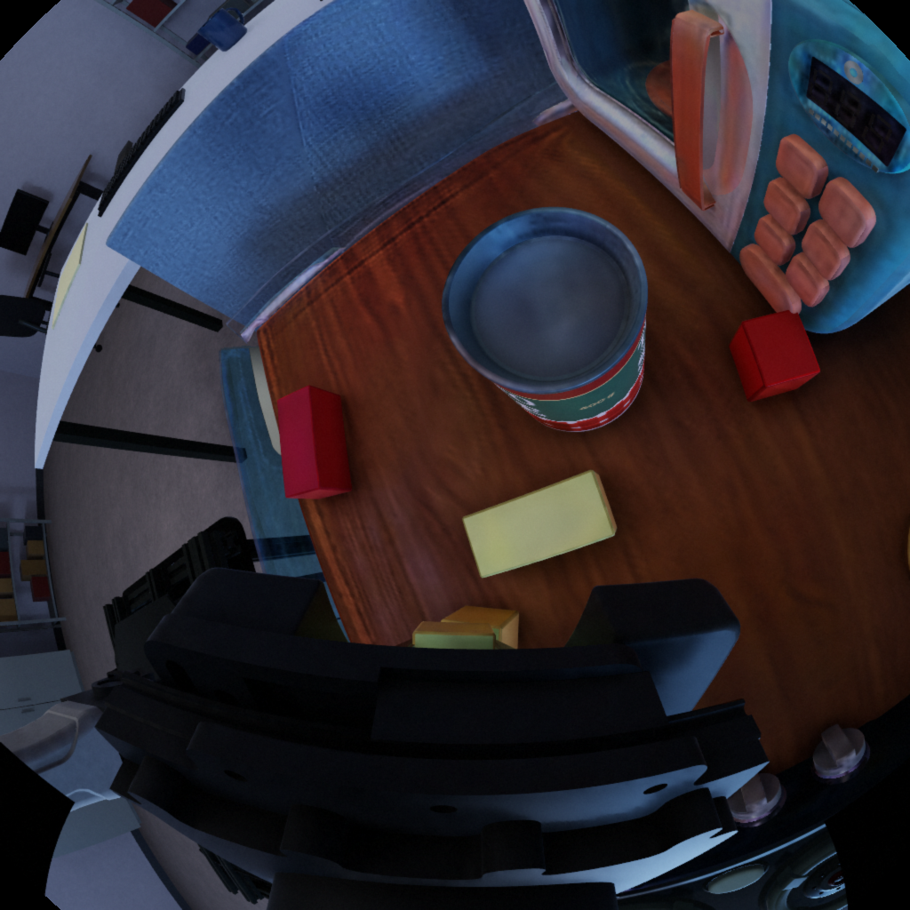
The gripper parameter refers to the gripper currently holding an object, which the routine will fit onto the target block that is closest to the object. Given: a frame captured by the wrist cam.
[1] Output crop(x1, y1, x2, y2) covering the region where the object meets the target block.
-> crop(370, 570, 530, 730)
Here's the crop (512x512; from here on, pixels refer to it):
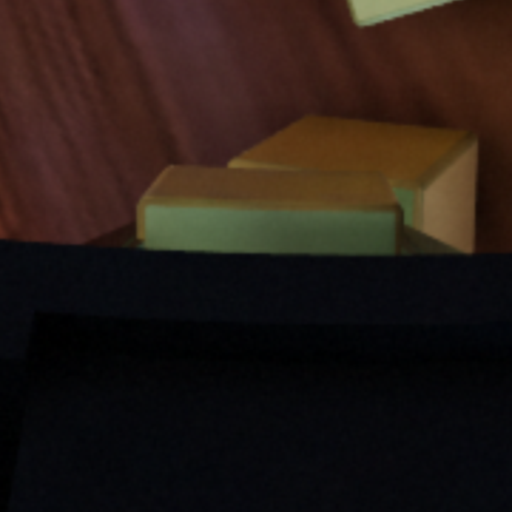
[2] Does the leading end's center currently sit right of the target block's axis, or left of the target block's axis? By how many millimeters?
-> right, 0.2 mm
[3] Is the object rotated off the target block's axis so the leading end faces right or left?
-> left
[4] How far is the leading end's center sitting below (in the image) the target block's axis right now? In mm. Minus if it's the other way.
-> -4.1
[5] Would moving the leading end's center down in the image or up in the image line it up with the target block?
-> down
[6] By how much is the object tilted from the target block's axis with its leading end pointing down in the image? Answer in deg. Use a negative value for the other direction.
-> +9.1
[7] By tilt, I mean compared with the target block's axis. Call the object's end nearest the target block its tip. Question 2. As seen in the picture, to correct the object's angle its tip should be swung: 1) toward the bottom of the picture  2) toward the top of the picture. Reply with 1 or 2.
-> 2
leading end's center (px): [273, 279]
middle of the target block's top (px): [319, 267]
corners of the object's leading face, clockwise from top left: [163, 163], [387, 168], [381, 387], [159, 383]
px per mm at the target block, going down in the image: 6.4
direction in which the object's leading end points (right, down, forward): [0.00, 0.26, 0.97]
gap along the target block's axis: 16.3 mm
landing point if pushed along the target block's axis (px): [320, 240]
